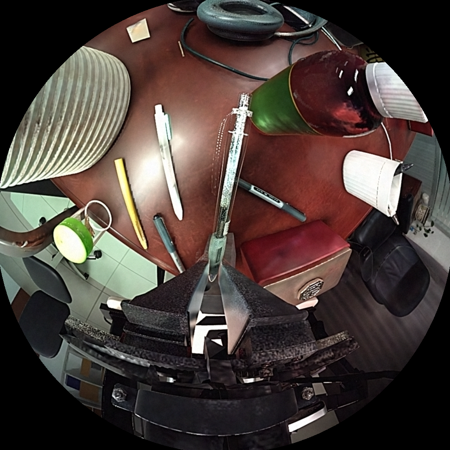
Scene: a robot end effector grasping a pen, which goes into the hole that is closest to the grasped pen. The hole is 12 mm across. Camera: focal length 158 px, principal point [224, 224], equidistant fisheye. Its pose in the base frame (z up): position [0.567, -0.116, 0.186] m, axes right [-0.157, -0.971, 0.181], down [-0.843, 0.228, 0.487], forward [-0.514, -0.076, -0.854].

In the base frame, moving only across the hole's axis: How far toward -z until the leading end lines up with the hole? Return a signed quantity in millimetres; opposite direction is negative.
0.6
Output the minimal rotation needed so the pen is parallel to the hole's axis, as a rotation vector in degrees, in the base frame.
[0, 10, 15]
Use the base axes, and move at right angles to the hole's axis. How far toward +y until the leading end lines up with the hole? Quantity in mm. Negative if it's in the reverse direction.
7.9
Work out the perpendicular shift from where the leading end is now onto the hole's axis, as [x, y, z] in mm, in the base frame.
[0.2, 7.9, -0.6]
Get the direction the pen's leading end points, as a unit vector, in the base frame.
[-0.95, 0.28, -0.16]
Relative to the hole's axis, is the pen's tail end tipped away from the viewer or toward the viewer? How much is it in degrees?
toward, 12°
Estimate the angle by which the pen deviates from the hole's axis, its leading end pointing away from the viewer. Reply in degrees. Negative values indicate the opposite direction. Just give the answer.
12
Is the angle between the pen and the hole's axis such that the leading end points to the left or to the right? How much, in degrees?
left, 13°
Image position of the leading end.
[211, 280]
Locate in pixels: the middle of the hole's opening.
[204, 286]
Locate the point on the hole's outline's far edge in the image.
[203, 282]
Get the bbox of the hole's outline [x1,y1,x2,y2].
[198, 281, 210, 291]
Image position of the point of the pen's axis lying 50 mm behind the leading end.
[218, 242]
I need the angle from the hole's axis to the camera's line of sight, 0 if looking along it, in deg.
39°
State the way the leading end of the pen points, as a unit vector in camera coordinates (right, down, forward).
[-0.16, 0.78, 0.60]
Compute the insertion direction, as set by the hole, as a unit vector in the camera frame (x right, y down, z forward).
[0.13, 0.85, 0.51]
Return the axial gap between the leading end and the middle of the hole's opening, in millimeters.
7.5 mm
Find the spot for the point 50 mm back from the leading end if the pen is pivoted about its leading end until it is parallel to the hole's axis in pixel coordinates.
[198, 236]
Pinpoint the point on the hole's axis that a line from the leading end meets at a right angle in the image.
[203, 281]
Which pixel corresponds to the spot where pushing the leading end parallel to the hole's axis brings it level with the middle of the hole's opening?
[212, 285]
